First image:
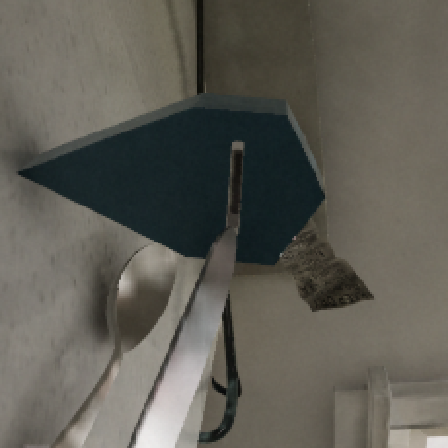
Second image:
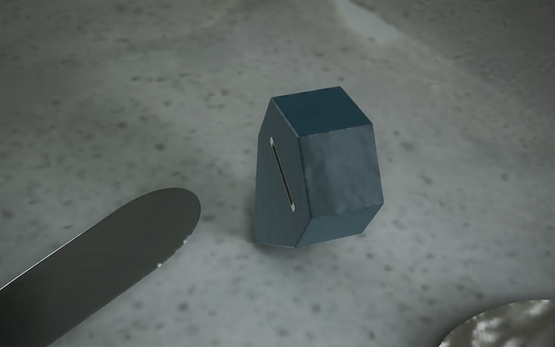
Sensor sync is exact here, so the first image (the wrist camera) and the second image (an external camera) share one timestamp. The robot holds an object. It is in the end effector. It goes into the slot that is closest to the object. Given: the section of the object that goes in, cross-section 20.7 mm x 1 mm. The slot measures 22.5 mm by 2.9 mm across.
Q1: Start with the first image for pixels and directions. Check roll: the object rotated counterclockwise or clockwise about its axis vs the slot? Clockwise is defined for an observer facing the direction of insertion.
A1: counterclockwise

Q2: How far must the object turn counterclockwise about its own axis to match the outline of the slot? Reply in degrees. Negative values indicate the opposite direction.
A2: -3

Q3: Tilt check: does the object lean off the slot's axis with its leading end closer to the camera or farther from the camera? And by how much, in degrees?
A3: closer, 22°

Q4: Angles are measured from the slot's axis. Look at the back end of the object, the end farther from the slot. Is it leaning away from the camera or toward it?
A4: Away

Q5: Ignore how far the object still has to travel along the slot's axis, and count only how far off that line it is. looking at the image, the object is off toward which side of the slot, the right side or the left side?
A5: the right side

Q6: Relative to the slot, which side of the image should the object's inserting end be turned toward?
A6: Left

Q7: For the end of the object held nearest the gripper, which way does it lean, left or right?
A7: left

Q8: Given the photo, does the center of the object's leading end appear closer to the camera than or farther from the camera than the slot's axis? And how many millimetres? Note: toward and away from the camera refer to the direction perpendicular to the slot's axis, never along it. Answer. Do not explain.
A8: farther, 2.6 mm

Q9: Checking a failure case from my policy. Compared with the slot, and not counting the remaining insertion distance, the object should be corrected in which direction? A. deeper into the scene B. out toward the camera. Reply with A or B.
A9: B
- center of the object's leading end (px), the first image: (234,237)
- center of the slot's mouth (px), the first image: (235,189)
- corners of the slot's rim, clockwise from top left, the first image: (232,148), (243,149), (237,228), (227,227)
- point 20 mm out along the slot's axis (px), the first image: (229,212)
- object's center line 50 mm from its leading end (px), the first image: (169,406)
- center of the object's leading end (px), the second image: (196,196)
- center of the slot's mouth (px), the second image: (282,173)
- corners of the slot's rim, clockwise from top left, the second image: (273,141), (293,202), (291,206), (271,145)
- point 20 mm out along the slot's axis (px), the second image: (223,185)
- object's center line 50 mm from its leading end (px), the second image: (58,291)
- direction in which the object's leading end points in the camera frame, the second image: [0.79, -0.56, 0.26]
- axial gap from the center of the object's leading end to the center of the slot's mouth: 29.6 mm
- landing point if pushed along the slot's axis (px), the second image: (285,178)
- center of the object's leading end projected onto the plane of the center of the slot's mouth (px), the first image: (241,199)
